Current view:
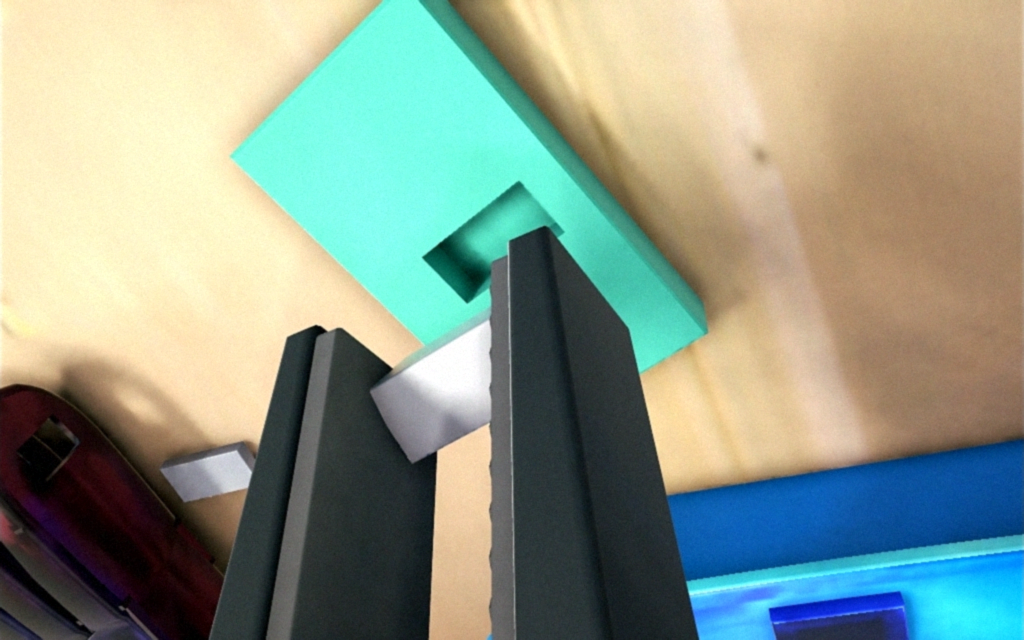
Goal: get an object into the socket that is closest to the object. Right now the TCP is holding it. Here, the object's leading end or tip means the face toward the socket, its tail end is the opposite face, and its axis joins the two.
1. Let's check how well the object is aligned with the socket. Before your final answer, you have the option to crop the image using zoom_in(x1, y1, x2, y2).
zoom_in(300, 130, 730, 560)
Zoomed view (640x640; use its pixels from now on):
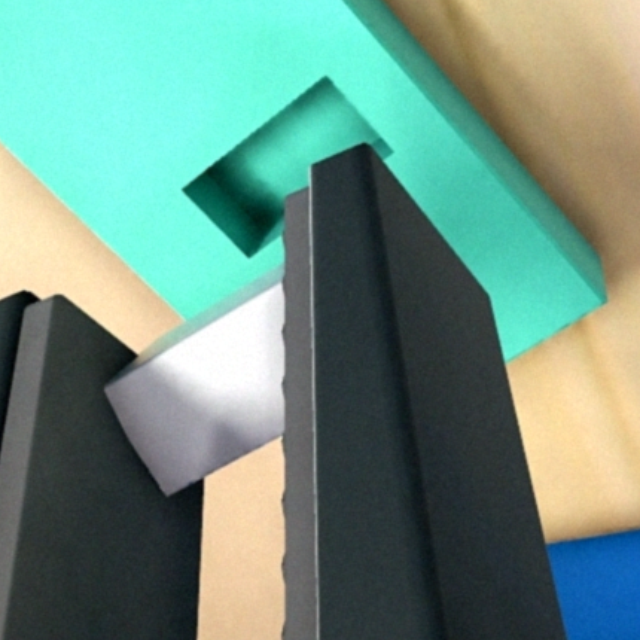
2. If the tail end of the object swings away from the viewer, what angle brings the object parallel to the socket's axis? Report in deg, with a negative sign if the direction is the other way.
9.8
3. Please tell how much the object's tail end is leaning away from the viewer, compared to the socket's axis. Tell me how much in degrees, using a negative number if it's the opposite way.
-9.8
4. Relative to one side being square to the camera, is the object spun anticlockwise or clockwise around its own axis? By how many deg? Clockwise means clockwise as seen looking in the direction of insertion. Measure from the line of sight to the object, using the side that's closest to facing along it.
15.1 degrees clockwise
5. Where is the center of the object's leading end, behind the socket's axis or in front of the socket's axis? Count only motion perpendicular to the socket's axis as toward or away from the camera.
In front
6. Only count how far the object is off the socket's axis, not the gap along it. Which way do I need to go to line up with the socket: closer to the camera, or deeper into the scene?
Deeper into the scene.
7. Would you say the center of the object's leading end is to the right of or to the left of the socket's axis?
Right
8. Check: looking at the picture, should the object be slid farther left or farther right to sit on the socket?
Farther left
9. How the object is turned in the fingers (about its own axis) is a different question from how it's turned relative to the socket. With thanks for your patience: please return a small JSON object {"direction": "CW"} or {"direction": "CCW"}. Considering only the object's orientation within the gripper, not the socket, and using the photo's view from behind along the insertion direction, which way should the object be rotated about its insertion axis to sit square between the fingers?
{"direction": "CW"}
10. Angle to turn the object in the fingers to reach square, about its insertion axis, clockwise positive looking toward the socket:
+8.8°
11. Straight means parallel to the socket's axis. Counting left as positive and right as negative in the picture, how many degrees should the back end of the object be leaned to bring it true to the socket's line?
-13.2°
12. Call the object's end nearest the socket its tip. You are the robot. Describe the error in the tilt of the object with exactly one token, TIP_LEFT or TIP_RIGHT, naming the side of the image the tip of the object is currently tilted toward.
TIP_RIGHT
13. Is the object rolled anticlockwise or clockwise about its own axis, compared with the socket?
Clockwise
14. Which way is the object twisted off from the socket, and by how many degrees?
Clockwise, 4.2°
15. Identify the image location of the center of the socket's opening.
[285, 171]
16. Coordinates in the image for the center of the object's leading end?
[279, 335]
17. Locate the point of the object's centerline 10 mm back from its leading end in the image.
[237, 380]
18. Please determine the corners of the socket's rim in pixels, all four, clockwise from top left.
[180, 189], [325, 74], [394, 152], [248, 258]
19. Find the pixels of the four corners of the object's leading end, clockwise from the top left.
[156, 338], [343, 226], [411, 331], [221, 435]
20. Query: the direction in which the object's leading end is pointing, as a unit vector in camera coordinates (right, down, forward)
[0.29, -0.30, 0.91]
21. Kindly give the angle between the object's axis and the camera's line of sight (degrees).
27.6
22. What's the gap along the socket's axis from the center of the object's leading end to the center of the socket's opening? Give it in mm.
31.2 mm
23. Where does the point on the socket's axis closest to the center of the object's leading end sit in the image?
[233, 336]
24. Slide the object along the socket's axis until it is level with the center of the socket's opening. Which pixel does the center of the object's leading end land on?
[322, 169]
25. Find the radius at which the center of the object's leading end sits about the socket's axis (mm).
3.9
